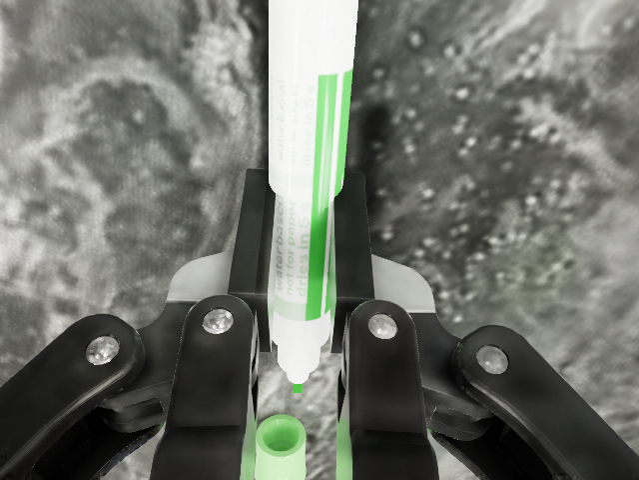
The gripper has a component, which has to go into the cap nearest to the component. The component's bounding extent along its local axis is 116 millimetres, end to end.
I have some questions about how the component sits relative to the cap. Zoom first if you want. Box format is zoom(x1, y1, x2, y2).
zoom(110, 220, 370, 480)
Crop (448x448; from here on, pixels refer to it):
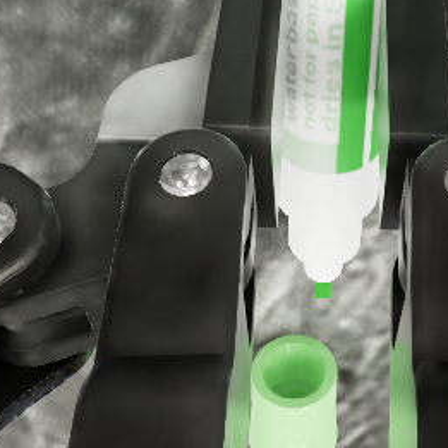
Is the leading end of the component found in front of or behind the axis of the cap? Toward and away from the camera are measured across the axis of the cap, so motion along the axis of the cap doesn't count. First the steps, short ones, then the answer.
Leading end at (322, 292), cap at (294, 370)
Gap along the axis ≈ 28.7 mm
Pushed straight in, it lands at (318, 392)
Its miss has a component of 21.8 px toward the viewer
Scale that way ≈ 4.47 px/mm
Offset = 21.8 / 4.47 = 4.9 mm
So: In front
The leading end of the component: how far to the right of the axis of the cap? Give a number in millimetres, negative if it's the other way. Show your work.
Leading end at (322, 292), cap at (294, 370)
Gap along the axis ≈ 28.7 mm
Pushed straight in, it lands at (318, 392)
Its miss has a component of 24.6 px to the right
Scale that way ≈ 5.08 px/mm
Offset = 24.6 / 5.08 = 4.8 mm
So: 4.8
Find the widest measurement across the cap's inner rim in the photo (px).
65 px
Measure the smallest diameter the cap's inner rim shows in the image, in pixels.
56 px
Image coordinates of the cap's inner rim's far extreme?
(295, 342)
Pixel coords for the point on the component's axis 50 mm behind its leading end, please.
(332, 59)
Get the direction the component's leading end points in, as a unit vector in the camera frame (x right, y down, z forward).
[-0.05, 0.84, 0.54]
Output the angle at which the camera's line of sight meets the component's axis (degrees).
40°
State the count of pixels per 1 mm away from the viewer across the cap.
4.4
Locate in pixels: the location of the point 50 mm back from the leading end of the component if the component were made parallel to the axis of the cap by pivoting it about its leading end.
(331, 59)
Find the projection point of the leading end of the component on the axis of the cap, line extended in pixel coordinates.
(295, 270)
